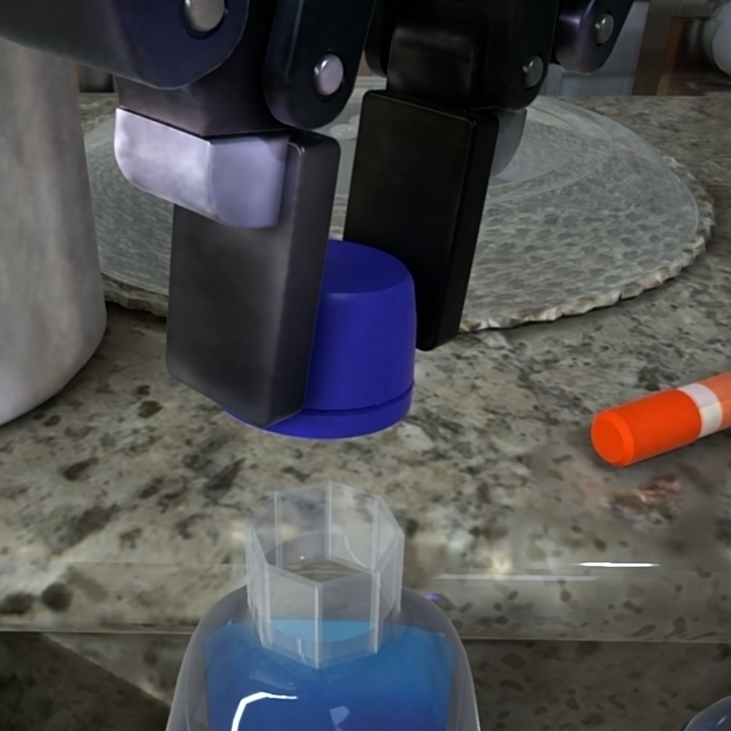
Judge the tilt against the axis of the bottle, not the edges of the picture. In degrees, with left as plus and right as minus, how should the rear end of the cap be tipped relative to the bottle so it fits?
+5°
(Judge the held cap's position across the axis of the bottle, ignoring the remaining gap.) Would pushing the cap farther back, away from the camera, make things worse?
Yes
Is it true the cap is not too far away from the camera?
No
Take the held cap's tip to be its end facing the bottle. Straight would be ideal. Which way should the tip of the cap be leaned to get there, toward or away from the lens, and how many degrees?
Away from the lens, 6°
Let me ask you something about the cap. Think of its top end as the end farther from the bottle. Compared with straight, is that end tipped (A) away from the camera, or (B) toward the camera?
A
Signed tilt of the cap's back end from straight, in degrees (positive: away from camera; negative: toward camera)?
+6°
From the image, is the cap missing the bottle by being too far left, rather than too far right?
Yes
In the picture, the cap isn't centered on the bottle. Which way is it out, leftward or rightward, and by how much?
Leftward, 2.3 mm
